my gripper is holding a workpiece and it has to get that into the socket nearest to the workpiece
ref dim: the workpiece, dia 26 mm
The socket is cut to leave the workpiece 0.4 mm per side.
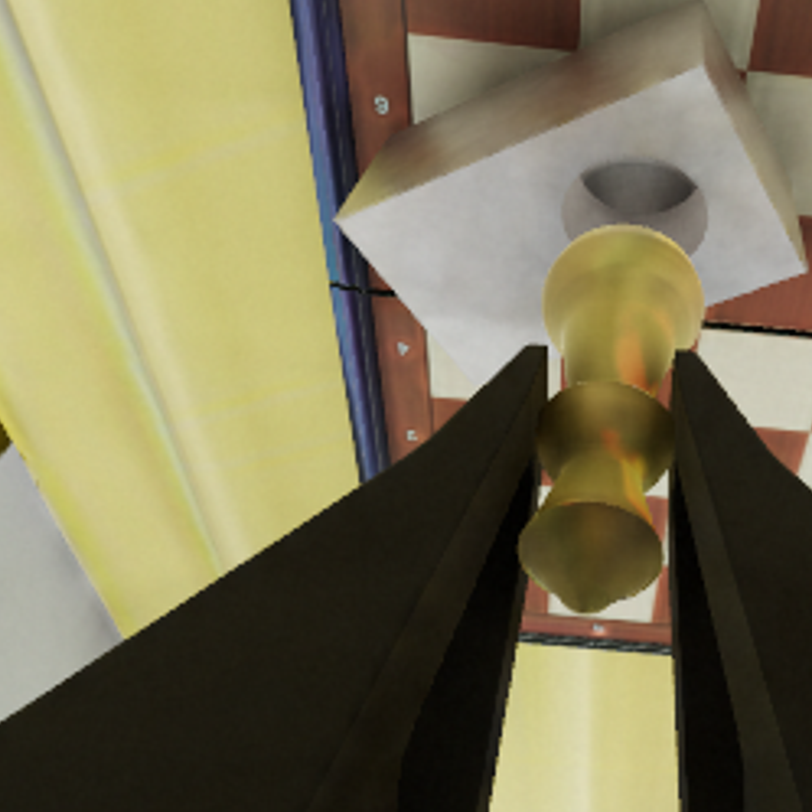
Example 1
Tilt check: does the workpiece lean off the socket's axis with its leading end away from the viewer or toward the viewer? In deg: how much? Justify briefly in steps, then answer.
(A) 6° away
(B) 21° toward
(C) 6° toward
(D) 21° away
Leading end at (625, 286)
50 mm back along its center line: (591, 549)
If it were straight, that would be at (594, 579)
The difference has a component of 27.6 px toward the viewer
At about 5.35 px/mm, that's 27.6 / 5.35 = 5.2 mm
Its rear end leans asin(5.2 / 50) = 6° that way, so its leading end points away from the viewer
So: A

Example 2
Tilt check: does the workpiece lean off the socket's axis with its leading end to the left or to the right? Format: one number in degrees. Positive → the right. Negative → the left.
1
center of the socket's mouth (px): (634, 218)
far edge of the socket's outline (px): (628, 275)
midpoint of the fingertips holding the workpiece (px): (609, 382)
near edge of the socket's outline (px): (641, 155)
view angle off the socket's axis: 36°
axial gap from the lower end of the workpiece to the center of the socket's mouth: 17.2 mm
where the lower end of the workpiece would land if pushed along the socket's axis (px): (631, 225)
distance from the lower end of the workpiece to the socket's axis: 1.8 mm
